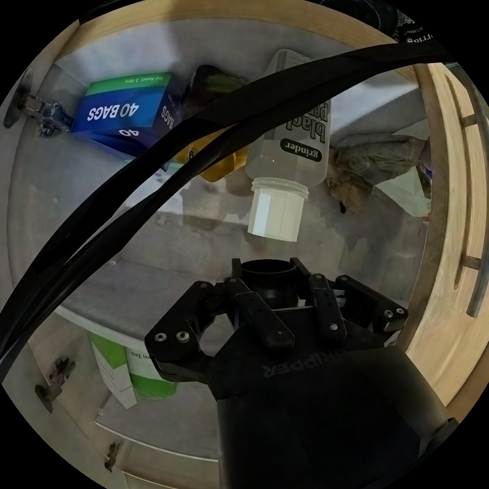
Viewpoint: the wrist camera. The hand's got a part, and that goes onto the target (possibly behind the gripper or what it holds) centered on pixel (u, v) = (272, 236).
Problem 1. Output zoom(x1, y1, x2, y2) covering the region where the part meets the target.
zoom(200, 220, 320, 340)
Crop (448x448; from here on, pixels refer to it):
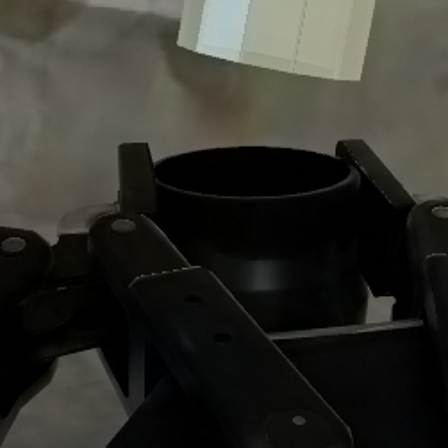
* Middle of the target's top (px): (268, 61)
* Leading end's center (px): (251, 168)
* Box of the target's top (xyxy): [179, 43, 359, 81]
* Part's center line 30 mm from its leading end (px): (251, 294)
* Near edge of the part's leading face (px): (246, 200)
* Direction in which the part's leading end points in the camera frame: [-0.03, -0.99, -0.15]
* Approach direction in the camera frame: [0.17, -0.97, -0.14]
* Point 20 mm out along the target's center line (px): (251, 148)
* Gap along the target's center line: 23.0 mm
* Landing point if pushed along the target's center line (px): (272, 64)
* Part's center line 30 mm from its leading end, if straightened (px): (224, 293)
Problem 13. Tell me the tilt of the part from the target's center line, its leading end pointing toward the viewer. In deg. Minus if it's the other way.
2
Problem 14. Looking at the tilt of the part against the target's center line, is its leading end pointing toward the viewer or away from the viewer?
Toward
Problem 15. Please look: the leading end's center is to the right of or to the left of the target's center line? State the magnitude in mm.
Right, 0.9 mm
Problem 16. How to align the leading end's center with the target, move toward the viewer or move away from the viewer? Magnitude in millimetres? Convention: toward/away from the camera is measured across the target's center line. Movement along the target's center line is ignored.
Hard to tell from this view: somewhere between 3.0 mm toward and 18.0 mm away. A closer look or another angle would help.
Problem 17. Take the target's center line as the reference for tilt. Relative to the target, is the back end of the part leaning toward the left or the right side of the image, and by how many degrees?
Toward the right side, 11 degrees
